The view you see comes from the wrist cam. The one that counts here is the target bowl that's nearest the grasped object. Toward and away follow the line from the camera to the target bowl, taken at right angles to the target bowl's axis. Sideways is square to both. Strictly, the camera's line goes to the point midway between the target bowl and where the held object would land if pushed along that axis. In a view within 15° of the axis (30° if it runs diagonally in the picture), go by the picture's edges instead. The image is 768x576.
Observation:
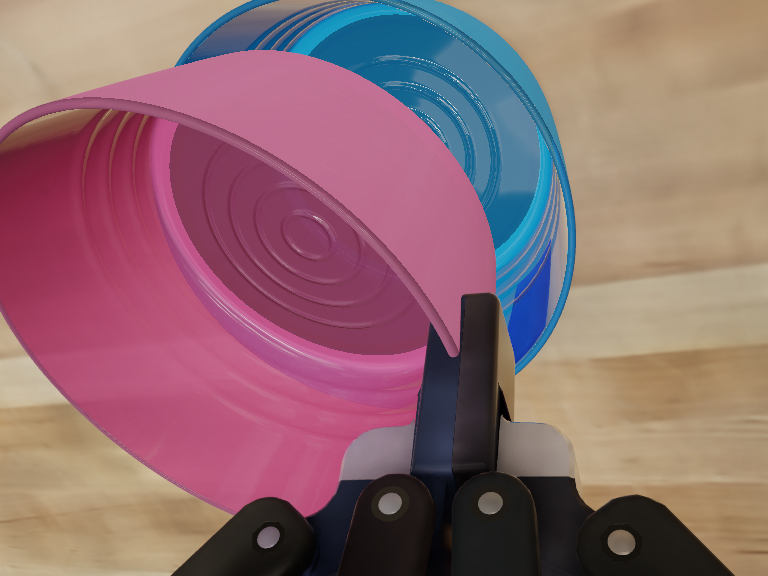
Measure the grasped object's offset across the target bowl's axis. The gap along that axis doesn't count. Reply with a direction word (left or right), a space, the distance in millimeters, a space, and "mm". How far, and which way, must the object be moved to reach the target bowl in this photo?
right 5 mm
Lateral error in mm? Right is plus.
-5 mm
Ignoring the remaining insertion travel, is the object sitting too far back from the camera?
No.
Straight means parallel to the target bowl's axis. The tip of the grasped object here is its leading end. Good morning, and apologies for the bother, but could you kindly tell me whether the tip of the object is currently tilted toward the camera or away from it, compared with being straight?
Toward
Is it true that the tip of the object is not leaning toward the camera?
No
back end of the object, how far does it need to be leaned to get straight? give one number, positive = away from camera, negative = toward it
-10°
